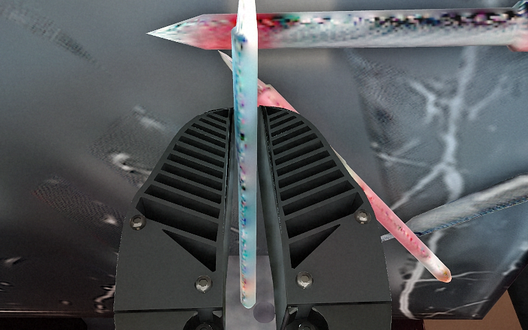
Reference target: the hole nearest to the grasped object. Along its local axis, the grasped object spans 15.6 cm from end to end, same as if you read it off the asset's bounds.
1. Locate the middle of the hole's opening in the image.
[264, 312]
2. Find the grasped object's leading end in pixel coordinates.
[248, 304]
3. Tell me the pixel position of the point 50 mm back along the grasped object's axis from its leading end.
[248, 239]
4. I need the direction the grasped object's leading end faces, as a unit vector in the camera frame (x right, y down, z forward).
[-0.02, 0.72, 0.69]
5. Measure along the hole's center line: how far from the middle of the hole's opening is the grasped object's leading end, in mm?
10 mm
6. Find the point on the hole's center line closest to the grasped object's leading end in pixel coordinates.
[263, 303]
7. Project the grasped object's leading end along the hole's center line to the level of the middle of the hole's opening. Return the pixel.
[249, 313]
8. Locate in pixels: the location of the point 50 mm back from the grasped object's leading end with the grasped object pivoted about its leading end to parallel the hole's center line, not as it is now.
[240, 247]
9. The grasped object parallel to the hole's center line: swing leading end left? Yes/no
No
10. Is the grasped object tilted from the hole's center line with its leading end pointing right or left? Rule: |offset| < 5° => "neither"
neither
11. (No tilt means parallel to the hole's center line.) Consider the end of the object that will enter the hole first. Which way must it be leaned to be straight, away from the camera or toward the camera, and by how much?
Away from the camera, 3.7°
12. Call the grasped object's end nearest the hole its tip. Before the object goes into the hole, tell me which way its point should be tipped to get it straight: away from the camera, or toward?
Away
